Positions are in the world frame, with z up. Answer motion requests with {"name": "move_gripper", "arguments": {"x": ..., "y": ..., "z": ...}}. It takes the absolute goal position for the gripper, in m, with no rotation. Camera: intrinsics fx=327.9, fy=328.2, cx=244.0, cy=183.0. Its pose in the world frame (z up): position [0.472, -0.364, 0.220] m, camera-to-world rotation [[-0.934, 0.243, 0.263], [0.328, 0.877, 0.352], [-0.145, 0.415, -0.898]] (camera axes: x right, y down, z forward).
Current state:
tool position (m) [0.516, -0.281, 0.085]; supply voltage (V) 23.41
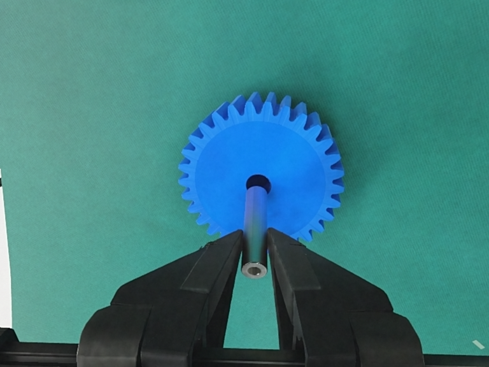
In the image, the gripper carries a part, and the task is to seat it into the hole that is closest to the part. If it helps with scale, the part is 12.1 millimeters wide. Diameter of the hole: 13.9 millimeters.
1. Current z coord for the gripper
0.085
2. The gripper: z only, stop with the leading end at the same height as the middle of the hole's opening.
{"name": "move_gripper", "arguments": {"x": 0.516, "y": -0.281, "z": 0.080}}
